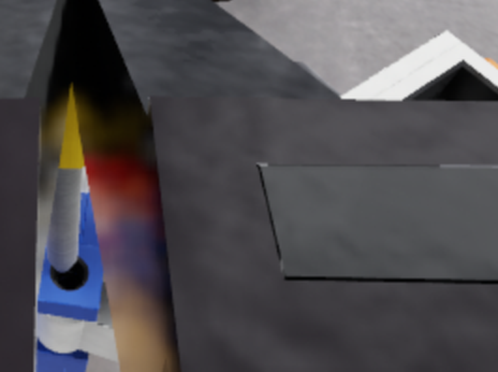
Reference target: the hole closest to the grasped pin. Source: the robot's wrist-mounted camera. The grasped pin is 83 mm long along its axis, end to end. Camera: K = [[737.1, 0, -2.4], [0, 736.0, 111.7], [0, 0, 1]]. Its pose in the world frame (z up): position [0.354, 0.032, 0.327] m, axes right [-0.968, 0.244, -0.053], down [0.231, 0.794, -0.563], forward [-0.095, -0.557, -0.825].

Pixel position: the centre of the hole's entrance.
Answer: [69, 272]
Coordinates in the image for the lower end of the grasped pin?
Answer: [62, 264]
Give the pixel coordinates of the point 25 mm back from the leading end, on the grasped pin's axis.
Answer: [63, 210]
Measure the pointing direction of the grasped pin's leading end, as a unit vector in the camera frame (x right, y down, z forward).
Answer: [0.06, 0.61, 0.79]
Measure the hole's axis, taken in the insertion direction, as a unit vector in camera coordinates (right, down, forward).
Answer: [0.05, 0.56, 0.82]
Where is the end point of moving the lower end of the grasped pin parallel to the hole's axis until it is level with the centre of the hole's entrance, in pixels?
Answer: [61, 273]
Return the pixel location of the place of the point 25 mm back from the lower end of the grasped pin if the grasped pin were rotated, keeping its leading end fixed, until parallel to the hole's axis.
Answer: [64, 216]
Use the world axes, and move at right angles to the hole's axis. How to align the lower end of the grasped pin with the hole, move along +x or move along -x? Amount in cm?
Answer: 0.18 cm -x
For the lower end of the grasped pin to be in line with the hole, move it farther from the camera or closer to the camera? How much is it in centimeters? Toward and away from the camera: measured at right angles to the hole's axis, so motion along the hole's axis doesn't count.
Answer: 0.04 cm farther
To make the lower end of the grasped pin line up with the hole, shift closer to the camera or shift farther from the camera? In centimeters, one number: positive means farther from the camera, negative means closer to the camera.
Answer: 0.04
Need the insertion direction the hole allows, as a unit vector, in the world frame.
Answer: [0.00, 0.00, -1.00]
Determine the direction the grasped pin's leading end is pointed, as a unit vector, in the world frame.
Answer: [0.01, 0.06, -1.00]
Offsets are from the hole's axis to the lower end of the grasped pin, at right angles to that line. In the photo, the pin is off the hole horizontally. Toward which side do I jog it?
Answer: The right side
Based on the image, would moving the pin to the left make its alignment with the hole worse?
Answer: Yes
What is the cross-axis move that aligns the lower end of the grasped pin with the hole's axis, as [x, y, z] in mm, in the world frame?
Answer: [-1.8, 0.3, 0.0]
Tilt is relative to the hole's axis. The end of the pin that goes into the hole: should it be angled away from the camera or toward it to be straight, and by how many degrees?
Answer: Away from the camera, 3°
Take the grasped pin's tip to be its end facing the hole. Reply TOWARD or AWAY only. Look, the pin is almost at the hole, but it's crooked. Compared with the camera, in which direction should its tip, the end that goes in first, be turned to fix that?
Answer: AWAY
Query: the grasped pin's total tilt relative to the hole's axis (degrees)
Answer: 4
